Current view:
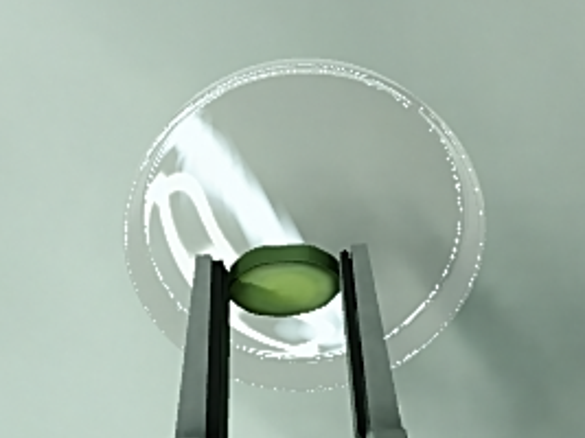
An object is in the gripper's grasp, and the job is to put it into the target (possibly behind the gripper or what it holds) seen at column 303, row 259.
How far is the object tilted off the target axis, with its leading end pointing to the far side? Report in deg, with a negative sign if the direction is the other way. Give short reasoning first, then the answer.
If it were straight, the object would be seen about 30° from end-on
It's seen about 58° from end-on
Its tail end leans 58 - 30 = 28° to the far side, so its leading end points to the near side
Final answer: -28
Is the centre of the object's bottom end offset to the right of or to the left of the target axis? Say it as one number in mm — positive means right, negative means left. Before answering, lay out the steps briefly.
Leading end at [284, 275], target at [303, 259]
Gap along the axis ≈ 7.6 mm
Pushed straight in, it lands at [284, 262]
Its miss has a component of 18.8 px left
Scale that way ≈ 3.38 px/mm
Offset = 18.8 / 3.38 = 5.6 mm
Final answer: -5.6
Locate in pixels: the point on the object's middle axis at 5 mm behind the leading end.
[284, 290]
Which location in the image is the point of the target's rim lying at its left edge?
[131, 265]
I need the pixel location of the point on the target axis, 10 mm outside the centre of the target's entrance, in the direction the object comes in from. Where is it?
[304, 276]
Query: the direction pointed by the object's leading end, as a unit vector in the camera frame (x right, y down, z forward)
[-0.03, -0.85, 0.52]
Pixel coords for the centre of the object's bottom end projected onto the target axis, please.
[304, 272]
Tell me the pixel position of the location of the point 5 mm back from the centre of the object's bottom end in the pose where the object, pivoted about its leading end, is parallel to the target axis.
[284, 284]
